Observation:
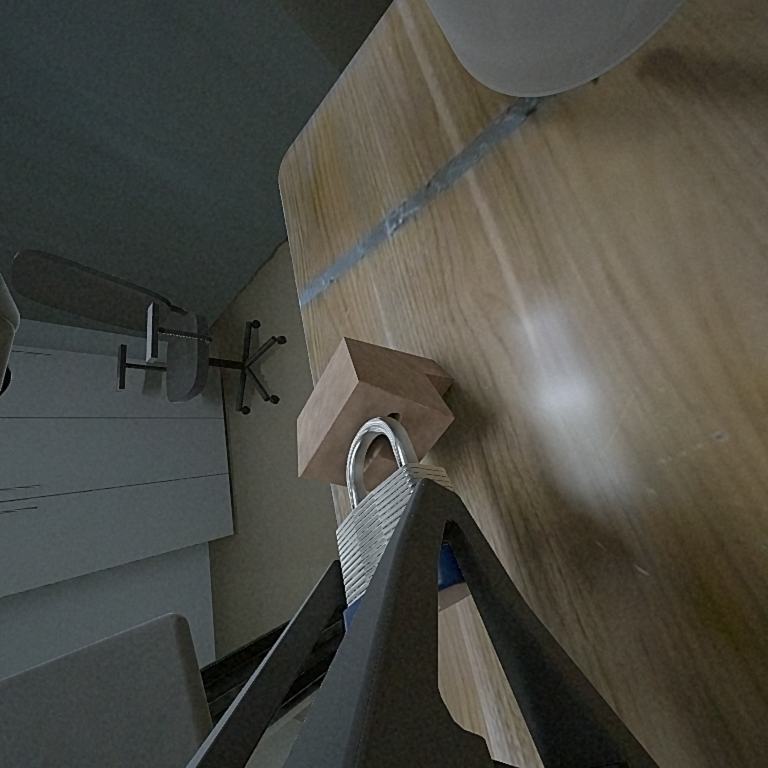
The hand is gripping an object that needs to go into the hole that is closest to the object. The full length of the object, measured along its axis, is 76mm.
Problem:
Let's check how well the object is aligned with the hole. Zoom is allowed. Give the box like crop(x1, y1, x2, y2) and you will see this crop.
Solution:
crop(280, 320, 510, 550)
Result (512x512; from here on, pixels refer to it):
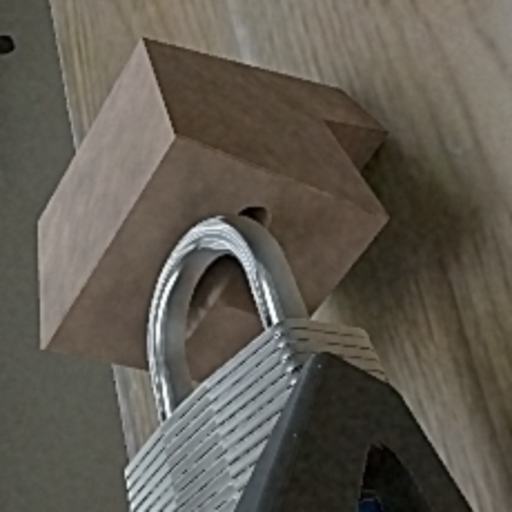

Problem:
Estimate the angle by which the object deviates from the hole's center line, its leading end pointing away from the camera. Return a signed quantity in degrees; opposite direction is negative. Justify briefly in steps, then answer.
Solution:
If it were straight, the object would be seen about 41° from end-on
It's seen about 53° from end-on
Its tail end leans 53 - 41 = 12° away from the camera, so its leading end points toward the camera
Answer: -12

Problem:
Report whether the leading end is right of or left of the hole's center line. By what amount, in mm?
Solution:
Left, 1.9 mm

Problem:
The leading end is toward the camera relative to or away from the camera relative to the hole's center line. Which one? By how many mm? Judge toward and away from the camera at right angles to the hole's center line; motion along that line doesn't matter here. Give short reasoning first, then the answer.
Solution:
Leading end at (190, 237), hole at (212, 278)
Gap along the axis ≈ 2.1 mm
Pushed straight in, it lands at (188, 231)
Its miss has a component of 52.0 px toward the camera
Scale that way ≈ 3.36 px/mm
Offset = 52.0 / 3.36 = 15.5 mm
Answer: Toward, 15.5 mm

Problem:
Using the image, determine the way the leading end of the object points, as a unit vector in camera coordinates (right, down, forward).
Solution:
[-0.26, -0.68, 0.68]

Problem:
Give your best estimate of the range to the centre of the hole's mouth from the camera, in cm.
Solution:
16.5 cm

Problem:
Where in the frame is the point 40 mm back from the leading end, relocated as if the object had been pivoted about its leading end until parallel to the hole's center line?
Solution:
(237, 390)
